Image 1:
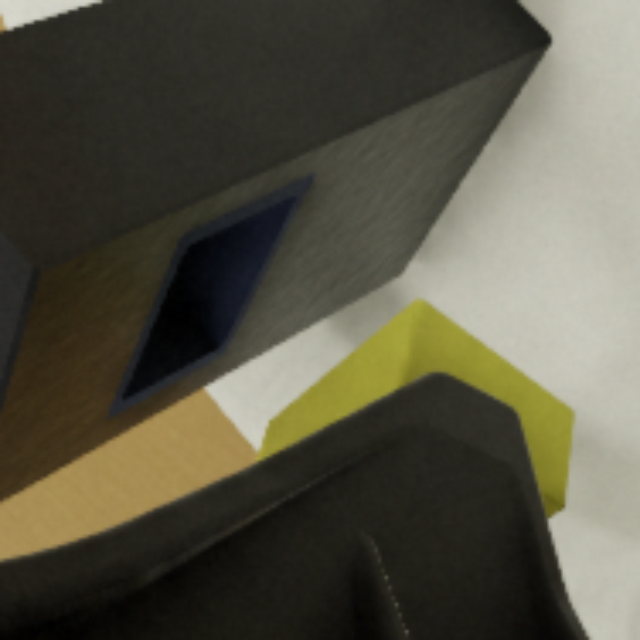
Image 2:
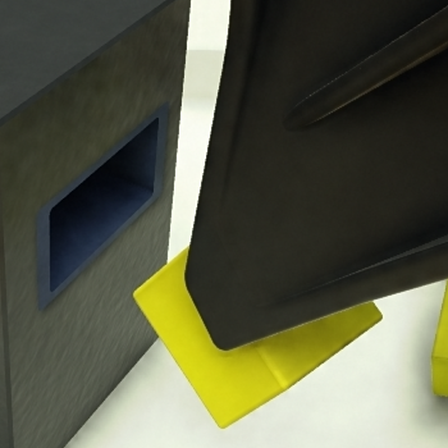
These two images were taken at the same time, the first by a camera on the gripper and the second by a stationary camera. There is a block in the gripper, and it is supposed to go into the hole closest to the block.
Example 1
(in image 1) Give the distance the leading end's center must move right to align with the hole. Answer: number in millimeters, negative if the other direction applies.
-2.5
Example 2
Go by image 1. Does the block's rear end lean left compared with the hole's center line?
No
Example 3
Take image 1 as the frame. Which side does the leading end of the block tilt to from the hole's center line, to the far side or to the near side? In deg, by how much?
Near side, 31°
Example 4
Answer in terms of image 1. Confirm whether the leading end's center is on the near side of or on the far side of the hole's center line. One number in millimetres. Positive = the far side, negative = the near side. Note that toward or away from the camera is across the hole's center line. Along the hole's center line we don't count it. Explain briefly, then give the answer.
Image 1: leading end at [325, 407], hole at [205, 302]
Image 2: leading end at [217, 241], hole at [106, 202]
Let g be the gap along the axis, d the offset away from image 1's camera, and s the offset to the right in image 1
s ≈ 2.5 mm
In image 1 it looks 17.8 mm out along the axis: 0.95 g + 0.32 d = 17.8
In image 2 it looks -1.2 mm across the axis (down is positive): 0.98 d + 0.2 s = -1.2
Solving: g = 19.3 mm, d = -1.7 mm
Answer: -1.7
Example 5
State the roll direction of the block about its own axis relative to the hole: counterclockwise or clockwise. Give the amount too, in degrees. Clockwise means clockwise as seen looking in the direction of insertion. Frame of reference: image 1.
Clockwise, 10°
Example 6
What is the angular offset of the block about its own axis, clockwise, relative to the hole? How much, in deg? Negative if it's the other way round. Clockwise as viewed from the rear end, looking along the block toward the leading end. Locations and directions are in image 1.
10
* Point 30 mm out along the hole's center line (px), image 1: [370, 490]
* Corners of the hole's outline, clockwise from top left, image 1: [186, 246], [298, 193], [221, 347], [120, 402]
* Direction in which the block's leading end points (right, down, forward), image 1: [-0.76, -0.51, -0.41]
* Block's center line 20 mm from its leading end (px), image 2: [288, 346]
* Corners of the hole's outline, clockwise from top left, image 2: [49, 210], [159, 115], [153, 195], [50, 294]
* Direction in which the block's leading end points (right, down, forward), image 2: [-0.55, -0.82, 0.13]
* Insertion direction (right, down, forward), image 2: [-0.87, -0.37, 0.33]
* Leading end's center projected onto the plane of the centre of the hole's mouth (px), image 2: [115, 198]
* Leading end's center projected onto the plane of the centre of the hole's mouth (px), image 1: [218, 285]
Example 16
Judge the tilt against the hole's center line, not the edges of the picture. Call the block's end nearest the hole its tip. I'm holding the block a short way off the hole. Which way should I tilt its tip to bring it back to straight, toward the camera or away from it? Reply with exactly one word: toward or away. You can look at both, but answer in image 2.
away
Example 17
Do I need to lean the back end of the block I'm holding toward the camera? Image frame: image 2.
Yes.
